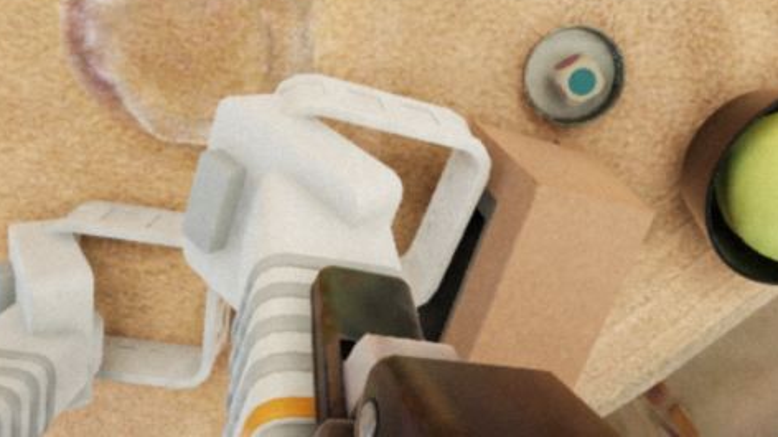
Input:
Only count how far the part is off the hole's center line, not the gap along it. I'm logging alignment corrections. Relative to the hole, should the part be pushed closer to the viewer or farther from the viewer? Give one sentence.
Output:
It should be pushed farther from the viewer.

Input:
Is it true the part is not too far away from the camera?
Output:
Yes

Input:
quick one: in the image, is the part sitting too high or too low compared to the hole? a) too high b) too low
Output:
a

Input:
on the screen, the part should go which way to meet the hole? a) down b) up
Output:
a

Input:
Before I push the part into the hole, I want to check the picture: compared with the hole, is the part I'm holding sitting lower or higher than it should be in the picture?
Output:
higher

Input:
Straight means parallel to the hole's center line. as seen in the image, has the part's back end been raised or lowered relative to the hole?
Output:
it's been lowered.

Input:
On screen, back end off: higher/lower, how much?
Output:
Lower, 2°

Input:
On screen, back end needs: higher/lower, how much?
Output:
Higher, 2°

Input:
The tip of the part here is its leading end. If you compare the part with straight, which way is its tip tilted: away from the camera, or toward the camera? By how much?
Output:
Away from the camera, 4 degrees

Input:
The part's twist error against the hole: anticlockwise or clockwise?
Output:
The twist error is clockwise.

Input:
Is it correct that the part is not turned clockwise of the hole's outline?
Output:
No

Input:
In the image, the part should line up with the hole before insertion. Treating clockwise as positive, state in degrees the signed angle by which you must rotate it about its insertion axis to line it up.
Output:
-7°
